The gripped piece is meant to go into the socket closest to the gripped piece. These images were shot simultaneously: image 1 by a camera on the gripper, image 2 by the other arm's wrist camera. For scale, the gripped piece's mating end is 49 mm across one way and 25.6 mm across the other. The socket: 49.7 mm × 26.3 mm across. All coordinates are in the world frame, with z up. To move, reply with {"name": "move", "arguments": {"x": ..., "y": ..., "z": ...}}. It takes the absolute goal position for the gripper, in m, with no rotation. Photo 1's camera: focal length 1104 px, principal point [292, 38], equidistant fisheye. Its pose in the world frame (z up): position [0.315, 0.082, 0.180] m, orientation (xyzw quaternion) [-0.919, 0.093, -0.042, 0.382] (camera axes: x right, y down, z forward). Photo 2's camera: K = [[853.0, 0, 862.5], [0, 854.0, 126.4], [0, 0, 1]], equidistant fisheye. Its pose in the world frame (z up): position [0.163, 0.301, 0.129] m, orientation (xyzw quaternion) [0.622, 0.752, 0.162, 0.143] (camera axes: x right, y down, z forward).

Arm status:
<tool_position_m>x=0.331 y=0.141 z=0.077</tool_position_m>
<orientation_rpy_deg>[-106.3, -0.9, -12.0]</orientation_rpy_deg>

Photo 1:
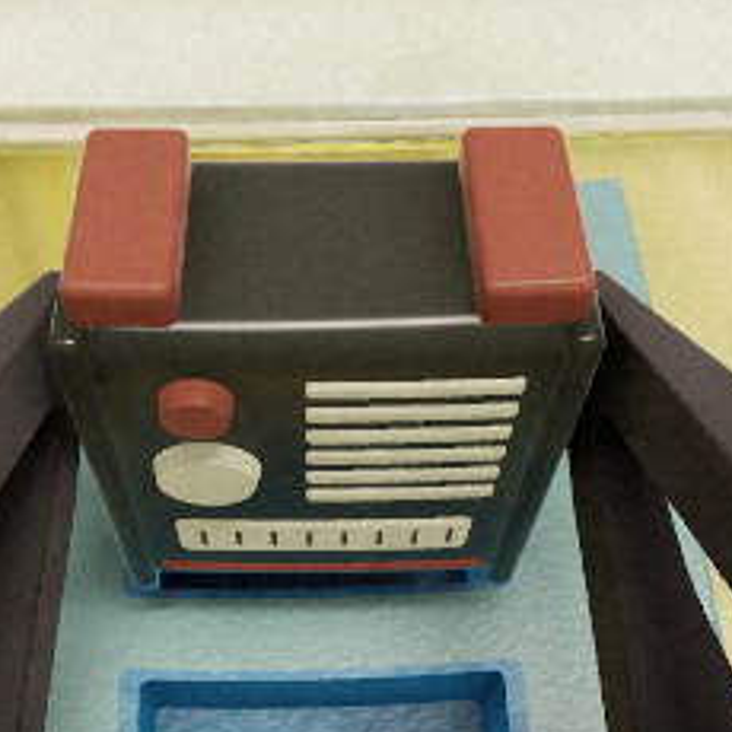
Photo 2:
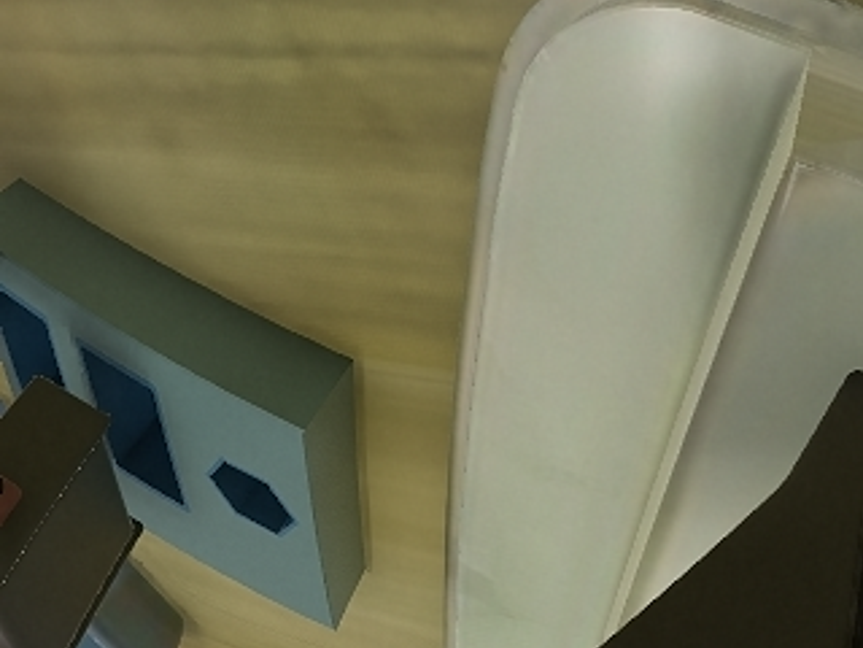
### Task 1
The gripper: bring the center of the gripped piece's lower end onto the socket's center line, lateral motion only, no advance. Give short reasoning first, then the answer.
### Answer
Now at x=0.331 y=0.141 z=0.077
Move by x=0.001 y=0.005 z=0.000
x: 0.331 + 0.001 = 0.332
y: 0.141 + 0.005 = 0.146
z: 0.077 + 0.000 = 0.077
So: {"name": "move", "arguments": {"x": 0.332, "y": 0.146, "z": 0.077}}

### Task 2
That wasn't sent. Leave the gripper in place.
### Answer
{"name": "move", "arguments": {"x": 0.331, "y": 0.141, "z": 0.077}}
